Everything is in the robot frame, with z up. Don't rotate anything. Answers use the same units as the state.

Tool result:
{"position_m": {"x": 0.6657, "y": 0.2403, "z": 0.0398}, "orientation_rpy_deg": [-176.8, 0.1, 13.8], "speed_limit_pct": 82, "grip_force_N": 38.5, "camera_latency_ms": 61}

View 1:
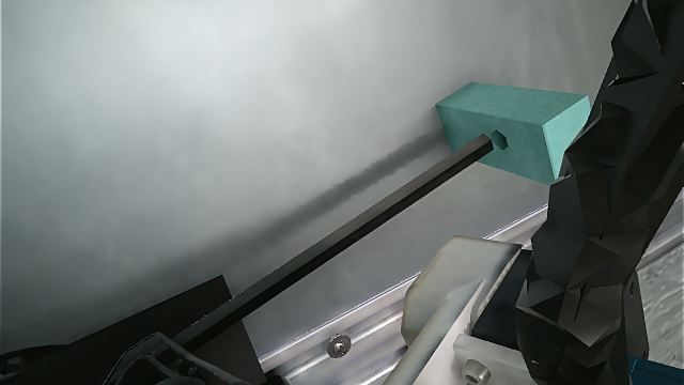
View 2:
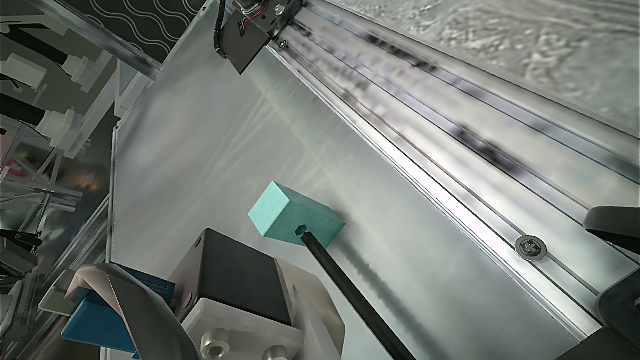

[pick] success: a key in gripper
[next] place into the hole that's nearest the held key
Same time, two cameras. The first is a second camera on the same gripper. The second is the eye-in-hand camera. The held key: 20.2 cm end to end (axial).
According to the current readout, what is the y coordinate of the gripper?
0.2403
